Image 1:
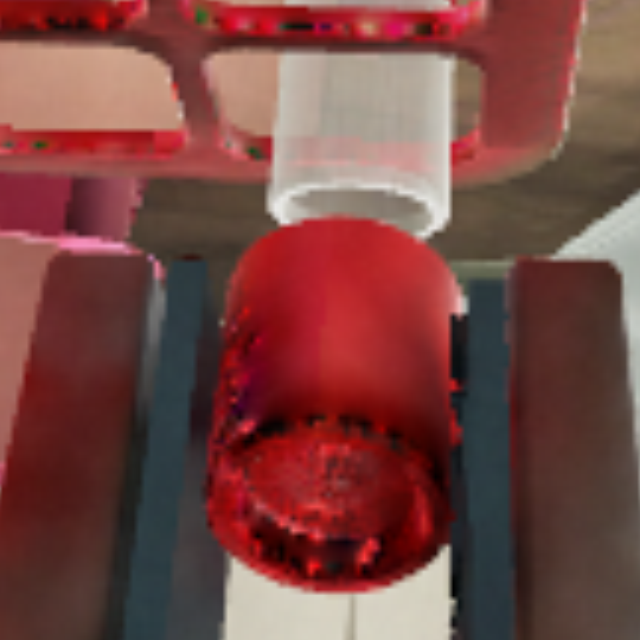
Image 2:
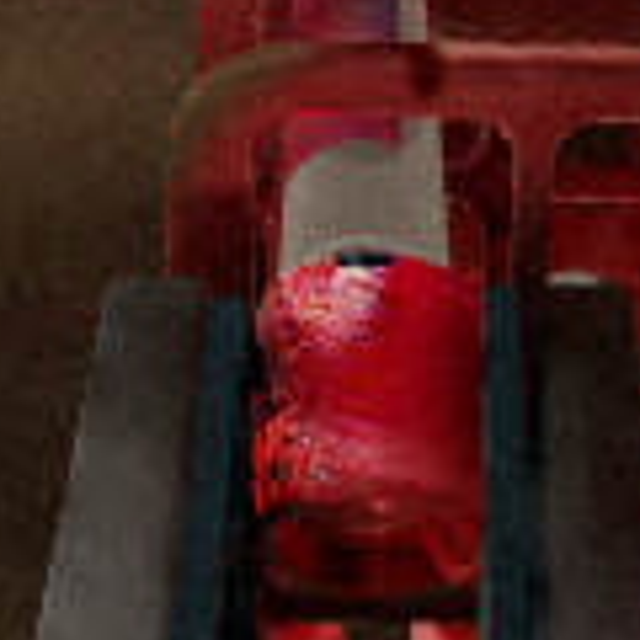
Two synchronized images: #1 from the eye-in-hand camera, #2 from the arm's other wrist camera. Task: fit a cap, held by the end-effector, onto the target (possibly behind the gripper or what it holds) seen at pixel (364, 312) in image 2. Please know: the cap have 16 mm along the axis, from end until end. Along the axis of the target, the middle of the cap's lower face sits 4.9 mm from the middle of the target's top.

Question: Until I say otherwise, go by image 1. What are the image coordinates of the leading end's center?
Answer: x=344, y=301
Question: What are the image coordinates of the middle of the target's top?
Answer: x=358, y=215
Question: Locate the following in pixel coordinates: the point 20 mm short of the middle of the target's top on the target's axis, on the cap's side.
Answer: x=340, y=551
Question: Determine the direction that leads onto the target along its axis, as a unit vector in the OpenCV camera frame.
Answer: [0.07, -0.87, 0.50]
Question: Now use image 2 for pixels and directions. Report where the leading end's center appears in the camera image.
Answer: x=374, y=317
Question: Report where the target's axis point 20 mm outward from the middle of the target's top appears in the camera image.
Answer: x=363, y=472
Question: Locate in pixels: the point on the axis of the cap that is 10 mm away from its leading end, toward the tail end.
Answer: x=372, y=454
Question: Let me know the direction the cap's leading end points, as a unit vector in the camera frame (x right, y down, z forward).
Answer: [-0.04, -0.86, 0.51]
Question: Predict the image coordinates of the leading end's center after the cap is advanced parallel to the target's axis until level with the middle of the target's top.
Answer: x=374, y=282
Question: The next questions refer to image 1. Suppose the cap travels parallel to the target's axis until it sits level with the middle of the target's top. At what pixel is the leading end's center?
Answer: x=348, y=227
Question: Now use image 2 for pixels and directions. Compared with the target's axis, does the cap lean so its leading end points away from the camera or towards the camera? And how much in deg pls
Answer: 28.2° towards
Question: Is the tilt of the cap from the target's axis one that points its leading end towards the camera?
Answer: Yes
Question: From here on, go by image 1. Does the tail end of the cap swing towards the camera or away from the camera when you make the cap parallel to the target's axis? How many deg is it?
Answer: 28.2° away
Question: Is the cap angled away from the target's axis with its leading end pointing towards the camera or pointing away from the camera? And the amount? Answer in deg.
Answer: 28.2° away
